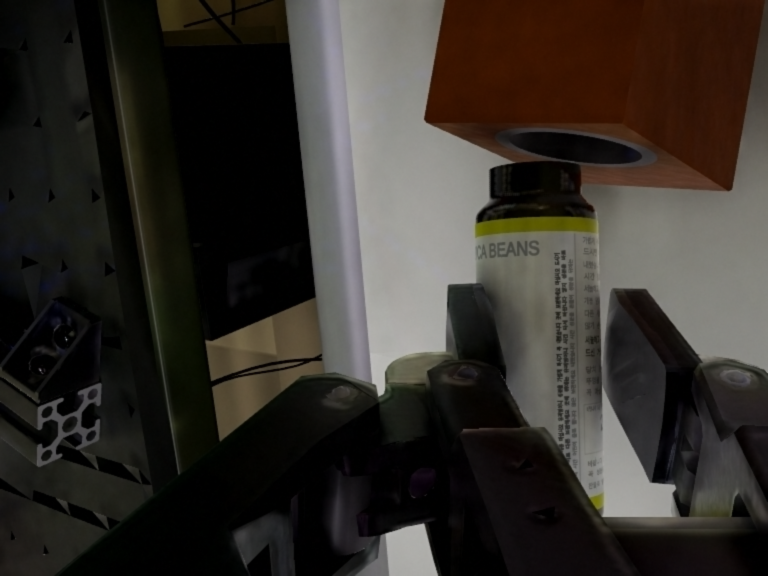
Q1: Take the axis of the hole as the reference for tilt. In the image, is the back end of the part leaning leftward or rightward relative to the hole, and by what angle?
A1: Rightward, 11°

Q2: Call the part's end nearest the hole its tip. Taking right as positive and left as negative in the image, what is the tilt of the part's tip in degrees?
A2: -11°

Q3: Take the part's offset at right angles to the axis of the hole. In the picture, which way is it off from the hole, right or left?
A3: left

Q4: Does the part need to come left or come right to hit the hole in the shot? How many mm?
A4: Right, 7.0 mm
